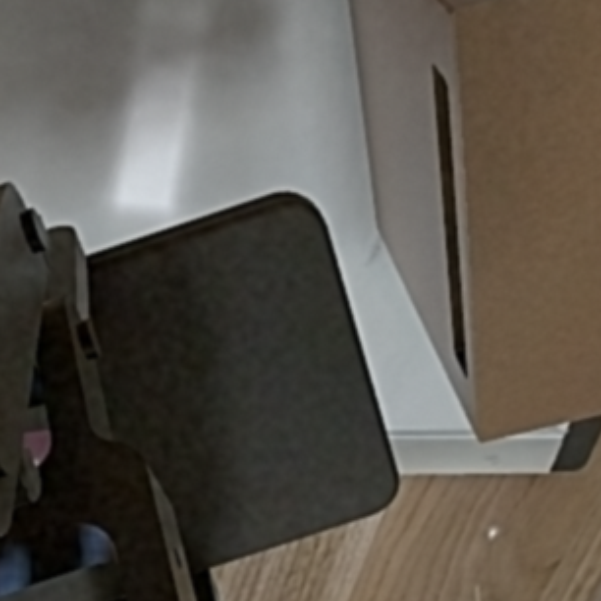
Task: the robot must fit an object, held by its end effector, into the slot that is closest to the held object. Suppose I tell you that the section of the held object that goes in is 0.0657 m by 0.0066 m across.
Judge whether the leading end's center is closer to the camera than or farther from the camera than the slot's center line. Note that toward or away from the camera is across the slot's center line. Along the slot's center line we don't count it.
Closer
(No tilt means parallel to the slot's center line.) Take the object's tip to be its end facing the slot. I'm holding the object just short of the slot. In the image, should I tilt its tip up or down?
Down
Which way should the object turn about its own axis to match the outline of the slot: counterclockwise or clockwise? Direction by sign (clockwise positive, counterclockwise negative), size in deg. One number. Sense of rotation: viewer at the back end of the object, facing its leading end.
12
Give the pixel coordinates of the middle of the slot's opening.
(451, 235)
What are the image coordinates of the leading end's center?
(362, 350)
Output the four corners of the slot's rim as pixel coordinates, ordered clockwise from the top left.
(431, 60), (447, 82), (467, 382), (454, 354)
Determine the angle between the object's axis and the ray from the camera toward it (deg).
85
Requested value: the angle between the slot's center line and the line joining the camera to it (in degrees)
77
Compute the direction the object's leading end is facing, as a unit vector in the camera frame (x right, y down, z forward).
[0.95, -0.32, -0.02]
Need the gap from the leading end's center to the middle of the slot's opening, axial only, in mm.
21.5
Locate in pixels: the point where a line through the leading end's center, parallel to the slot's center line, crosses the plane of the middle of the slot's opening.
(482, 321)
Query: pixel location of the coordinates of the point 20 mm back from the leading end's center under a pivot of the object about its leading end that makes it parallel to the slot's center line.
(251, 376)
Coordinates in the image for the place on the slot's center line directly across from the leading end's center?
(336, 262)
